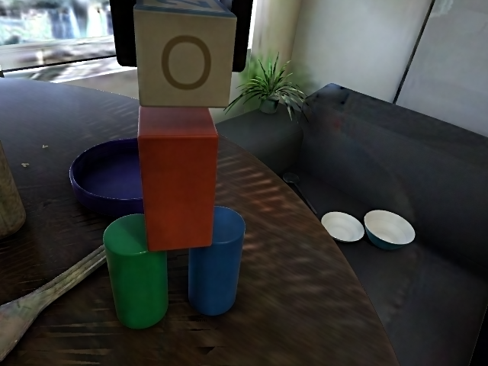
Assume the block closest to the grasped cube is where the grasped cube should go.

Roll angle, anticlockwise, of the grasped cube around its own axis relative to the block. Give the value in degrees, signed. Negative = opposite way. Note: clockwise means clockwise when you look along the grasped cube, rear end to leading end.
+1
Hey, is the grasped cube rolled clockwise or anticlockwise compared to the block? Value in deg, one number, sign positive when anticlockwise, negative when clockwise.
+1
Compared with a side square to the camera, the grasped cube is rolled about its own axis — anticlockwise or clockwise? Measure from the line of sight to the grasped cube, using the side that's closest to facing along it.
Anticlockwise
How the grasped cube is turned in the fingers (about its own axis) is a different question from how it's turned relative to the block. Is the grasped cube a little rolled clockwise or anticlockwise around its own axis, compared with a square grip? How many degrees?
Anticlockwise, 1°
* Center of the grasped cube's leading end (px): (181, 92)
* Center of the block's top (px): (176, 118)
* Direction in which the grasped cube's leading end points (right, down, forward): [-0.11, 0.81, 0.57]
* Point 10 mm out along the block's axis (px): (176, 94)
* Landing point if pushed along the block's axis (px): (181, 120)
